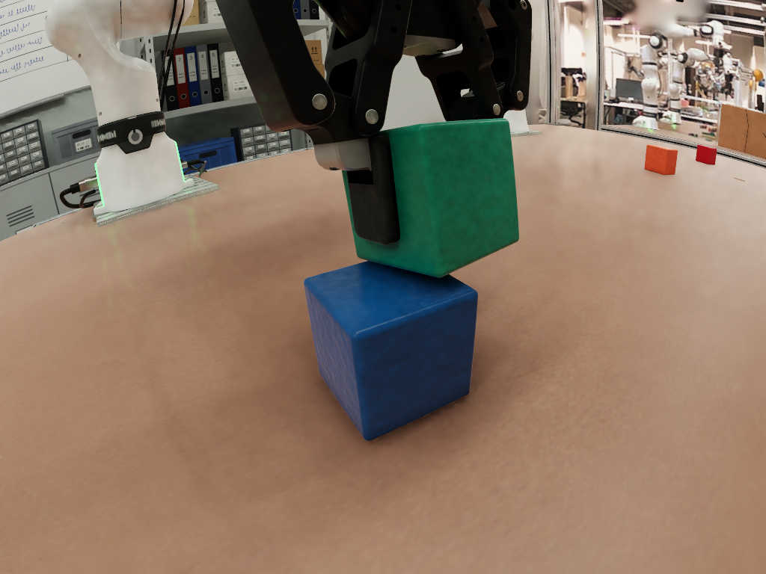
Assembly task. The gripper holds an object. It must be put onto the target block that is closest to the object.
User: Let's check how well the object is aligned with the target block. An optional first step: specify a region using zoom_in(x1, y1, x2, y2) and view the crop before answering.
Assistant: zoom_in(230, 30, 620, 420)
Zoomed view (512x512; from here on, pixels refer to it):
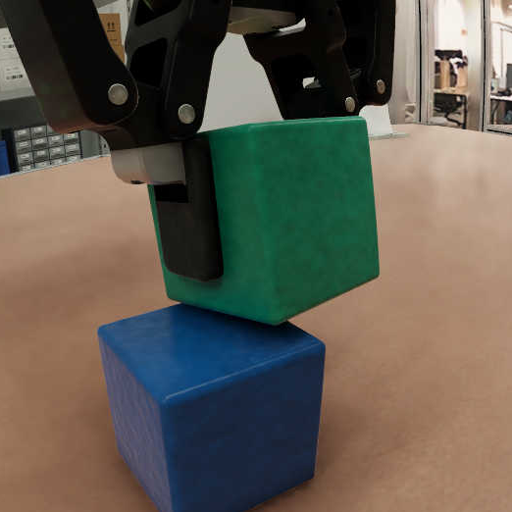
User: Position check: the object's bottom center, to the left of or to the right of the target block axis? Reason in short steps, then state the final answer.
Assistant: Bottom at x=273, y=289, target block at x=205, y=332
Gap along the axis ≈ 4.2 mm
Pushed straight on, it lands at x=273, y=301
Its miss has a component of 68.8 px to the right
Scale that way ≈ 3.33 px/mm
Offset = 68.8 / 3.33 = 20.7 mm
Answer: right
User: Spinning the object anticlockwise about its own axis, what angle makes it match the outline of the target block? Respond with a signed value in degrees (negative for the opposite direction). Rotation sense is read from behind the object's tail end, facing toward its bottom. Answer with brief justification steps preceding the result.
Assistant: Across its bottom, its midline runs from x=213, y=313 to x=322, y=270
Matched to the target block, that would run from x=205, y=310 to x=331, y=271
So it's rolled about 10° anticlockwise
Answer: -10
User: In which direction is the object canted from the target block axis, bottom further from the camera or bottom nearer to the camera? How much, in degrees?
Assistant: 6 degrees nearer
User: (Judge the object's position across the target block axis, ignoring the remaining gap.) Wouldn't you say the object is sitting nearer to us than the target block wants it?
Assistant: No
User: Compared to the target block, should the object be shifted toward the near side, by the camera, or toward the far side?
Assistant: Toward the near side, 20.3 mm.
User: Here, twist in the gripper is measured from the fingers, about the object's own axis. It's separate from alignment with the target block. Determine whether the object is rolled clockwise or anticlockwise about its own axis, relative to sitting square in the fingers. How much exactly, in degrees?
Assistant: 3 degrees anticlockwise
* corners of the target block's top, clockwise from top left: x=95, y=324, x=233, y=286, x=328, y=341, x=162, y=400
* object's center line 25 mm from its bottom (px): x=263, y=210
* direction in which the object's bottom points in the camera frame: [0.15, 0.92, 0.35]
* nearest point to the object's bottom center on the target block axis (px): x=204, y=318
